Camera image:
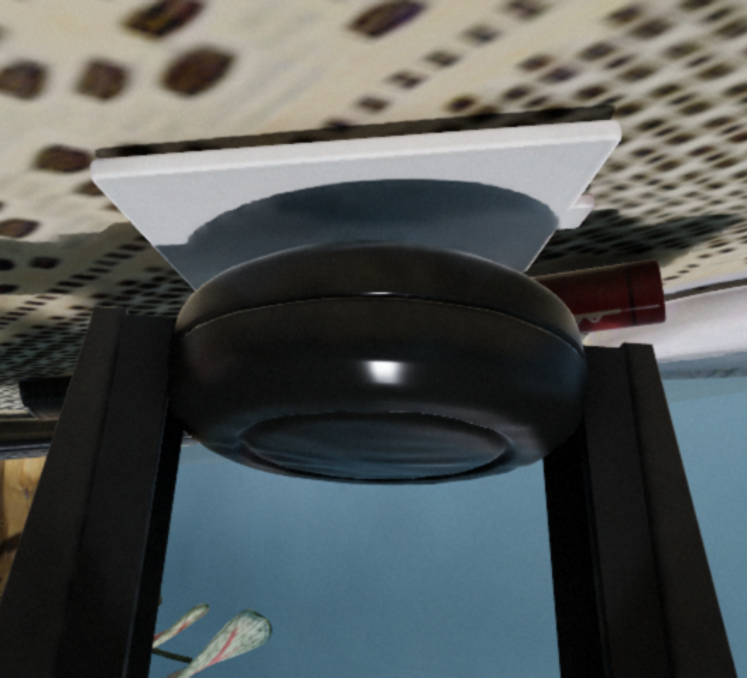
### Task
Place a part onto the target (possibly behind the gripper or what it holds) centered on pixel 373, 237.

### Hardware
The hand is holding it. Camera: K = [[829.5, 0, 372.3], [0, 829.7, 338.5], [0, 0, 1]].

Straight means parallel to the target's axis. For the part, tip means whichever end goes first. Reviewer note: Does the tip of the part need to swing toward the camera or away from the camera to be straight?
The tip needs to swing 12° toward the camera.
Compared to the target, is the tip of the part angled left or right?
Right.
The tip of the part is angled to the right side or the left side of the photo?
It is angled to the right side.
